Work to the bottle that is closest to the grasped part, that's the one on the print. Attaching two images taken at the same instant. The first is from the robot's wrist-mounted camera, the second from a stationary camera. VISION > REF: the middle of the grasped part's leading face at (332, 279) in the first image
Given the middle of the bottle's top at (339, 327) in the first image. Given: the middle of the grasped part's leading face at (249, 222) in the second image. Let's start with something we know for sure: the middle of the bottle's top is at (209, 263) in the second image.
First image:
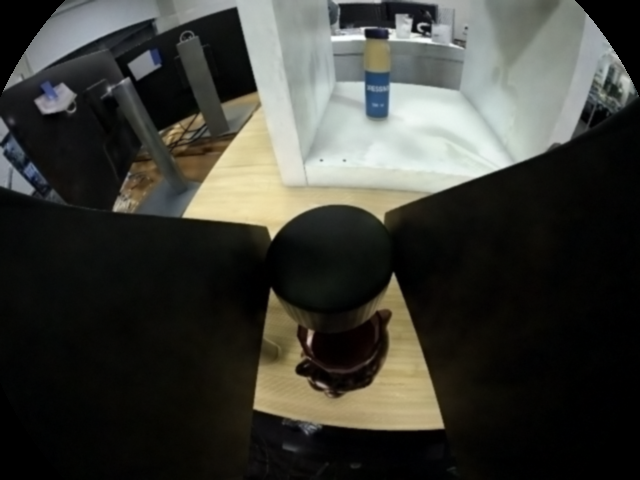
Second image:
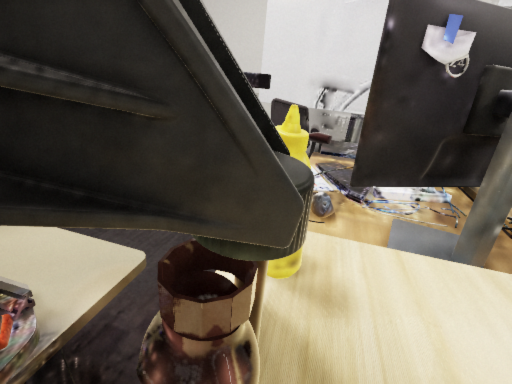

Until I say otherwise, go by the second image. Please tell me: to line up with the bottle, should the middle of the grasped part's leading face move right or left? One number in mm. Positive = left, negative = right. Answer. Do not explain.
12.7
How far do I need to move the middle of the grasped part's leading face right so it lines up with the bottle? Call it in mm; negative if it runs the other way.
-12.7
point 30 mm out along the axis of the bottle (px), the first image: (335, 299)
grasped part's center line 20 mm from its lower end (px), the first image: (327, 247)
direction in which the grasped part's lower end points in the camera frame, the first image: [0.10, 0.57, 0.81]
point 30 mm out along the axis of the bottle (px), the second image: (210, 183)
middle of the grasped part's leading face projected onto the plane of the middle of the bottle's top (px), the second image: (245, 266)
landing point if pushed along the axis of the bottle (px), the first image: (334, 298)
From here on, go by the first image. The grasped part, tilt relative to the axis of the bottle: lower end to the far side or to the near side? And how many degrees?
far side, 1 degree
